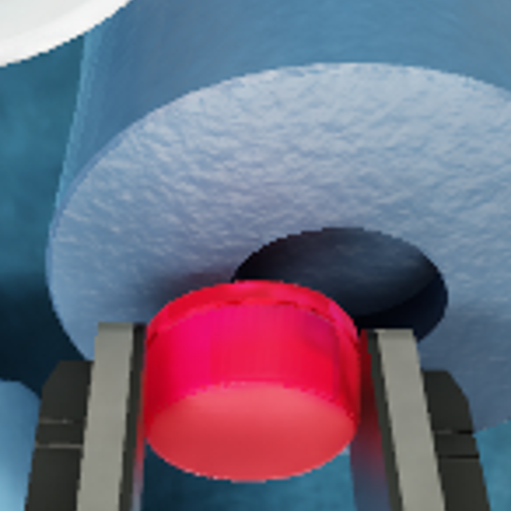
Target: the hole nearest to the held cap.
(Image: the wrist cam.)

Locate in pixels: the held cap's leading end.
(250, 341)

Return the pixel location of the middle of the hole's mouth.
(336, 301)

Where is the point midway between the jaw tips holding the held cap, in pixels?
(251, 397)

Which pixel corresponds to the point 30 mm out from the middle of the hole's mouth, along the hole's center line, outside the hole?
(337, 474)

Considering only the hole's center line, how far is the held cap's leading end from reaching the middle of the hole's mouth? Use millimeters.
6.9 mm

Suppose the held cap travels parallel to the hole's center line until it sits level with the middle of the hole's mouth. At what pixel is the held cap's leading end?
(252, 305)

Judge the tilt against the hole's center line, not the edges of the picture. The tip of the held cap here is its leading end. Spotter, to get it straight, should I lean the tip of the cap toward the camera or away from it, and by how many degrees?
Away from the camera, 4.6°

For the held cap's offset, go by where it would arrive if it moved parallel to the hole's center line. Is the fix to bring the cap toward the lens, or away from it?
Toward the lens, 1.4 mm.

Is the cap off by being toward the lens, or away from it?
Away from the lens, 1.4 mm.
